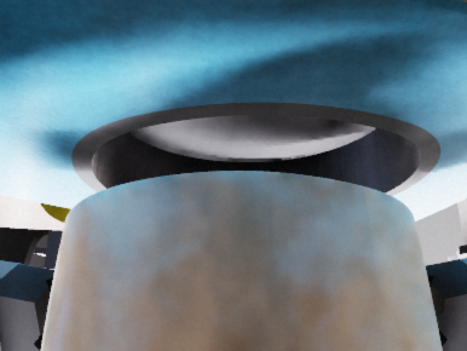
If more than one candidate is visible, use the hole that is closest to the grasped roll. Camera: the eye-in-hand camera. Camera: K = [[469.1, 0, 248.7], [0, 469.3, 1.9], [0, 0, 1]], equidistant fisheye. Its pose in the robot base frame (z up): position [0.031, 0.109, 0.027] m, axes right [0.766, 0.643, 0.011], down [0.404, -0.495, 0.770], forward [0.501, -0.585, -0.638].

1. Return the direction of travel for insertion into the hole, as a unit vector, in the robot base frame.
[0.00, 0.00, -1.00]
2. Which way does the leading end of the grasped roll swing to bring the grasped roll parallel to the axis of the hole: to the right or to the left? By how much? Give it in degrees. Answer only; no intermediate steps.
1 deg right
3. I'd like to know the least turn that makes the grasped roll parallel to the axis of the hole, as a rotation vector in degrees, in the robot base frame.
[10, 7, 0]
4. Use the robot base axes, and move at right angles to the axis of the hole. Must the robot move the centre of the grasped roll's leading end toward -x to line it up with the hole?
No
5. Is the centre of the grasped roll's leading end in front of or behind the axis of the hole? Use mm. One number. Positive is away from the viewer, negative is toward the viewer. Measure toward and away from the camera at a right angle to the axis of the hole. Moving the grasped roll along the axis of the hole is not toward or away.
-3.5
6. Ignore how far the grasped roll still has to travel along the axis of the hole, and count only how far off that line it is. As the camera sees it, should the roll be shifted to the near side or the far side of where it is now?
the far side
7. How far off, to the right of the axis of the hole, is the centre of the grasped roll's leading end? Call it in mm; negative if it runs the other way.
-3.5
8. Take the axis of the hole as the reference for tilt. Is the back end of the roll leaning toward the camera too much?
Yes
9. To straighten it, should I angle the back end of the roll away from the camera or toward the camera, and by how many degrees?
Away from the camera, 13 degrees
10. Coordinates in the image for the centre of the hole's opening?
(255, 184)
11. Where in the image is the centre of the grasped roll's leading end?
(239, 257)
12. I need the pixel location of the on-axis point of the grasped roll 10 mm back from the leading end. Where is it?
(240, 305)
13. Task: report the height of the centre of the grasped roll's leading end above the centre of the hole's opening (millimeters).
16.3
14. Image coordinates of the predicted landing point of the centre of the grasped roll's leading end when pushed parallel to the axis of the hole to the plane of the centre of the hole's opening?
(238, 179)
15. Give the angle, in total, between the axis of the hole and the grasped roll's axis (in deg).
13
